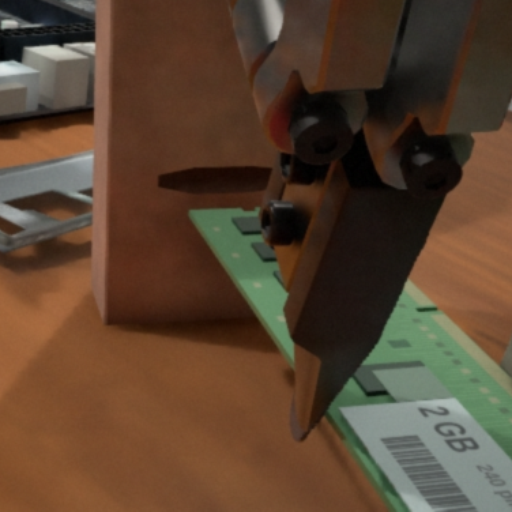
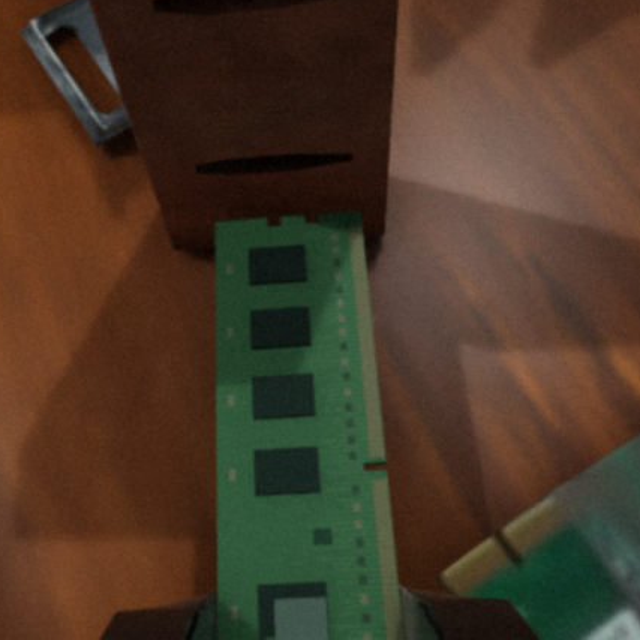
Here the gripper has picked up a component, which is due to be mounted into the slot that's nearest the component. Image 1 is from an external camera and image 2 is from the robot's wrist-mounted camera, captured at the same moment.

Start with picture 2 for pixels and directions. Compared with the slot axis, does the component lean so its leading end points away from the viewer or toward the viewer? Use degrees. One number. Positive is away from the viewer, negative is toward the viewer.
3

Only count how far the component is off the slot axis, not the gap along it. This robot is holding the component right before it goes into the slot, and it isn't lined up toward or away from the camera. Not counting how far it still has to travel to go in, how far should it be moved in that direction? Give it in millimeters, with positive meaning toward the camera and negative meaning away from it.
+2.1 mm

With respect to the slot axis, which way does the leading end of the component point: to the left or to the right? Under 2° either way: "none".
none

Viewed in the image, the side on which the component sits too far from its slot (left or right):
Right

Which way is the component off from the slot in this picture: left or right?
right
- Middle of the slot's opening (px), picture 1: [235, 179]
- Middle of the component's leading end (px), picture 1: [260, 210]
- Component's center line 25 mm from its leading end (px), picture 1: [296, 252]
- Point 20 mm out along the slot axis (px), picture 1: [260, 214]
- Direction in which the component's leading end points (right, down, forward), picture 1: [-0.25, -0.34, 0.91]
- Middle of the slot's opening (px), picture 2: [273, 163]
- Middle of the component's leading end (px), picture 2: [287, 217]
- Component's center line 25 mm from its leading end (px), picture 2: [291, 323]
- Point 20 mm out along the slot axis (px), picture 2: [276, 246]
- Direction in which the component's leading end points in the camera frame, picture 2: [-0.01, -0.87, 0.49]
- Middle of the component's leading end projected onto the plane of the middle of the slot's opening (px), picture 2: [285, 169]
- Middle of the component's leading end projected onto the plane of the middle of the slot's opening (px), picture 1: [245, 189]
